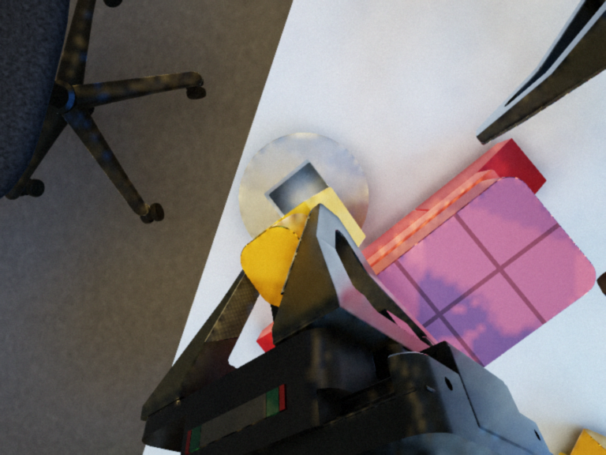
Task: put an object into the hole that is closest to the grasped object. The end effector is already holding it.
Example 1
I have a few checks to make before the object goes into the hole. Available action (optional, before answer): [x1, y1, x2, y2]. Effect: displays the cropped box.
[230, 130, 430, 330]
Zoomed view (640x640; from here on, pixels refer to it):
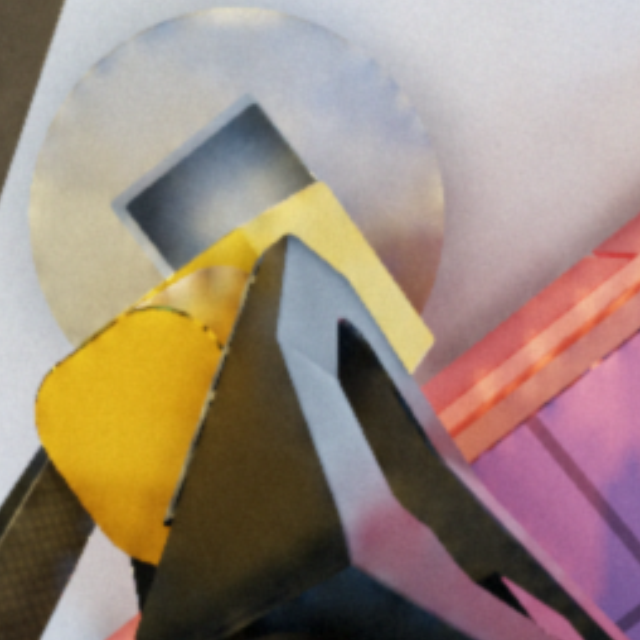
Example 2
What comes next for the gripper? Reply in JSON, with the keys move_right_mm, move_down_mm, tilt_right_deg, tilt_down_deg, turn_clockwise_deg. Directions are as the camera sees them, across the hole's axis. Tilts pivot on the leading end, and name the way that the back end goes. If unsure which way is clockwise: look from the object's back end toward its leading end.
{"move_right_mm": -12.8, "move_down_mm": -14.9, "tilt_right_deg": 16, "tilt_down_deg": -12, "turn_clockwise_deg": -3}
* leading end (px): (303, 311)
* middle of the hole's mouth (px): (233, 219)
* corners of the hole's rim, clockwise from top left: (107, 204), (249, 90), (361, 235), (217, 346)
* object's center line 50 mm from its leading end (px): (182, 417)
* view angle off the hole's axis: 5 degrees
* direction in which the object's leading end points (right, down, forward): [0.35, -0.26, 0.90]
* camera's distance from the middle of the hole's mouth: 21.1 cm
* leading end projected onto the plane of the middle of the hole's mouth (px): (306, 305)
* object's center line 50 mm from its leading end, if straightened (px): (292, 337)
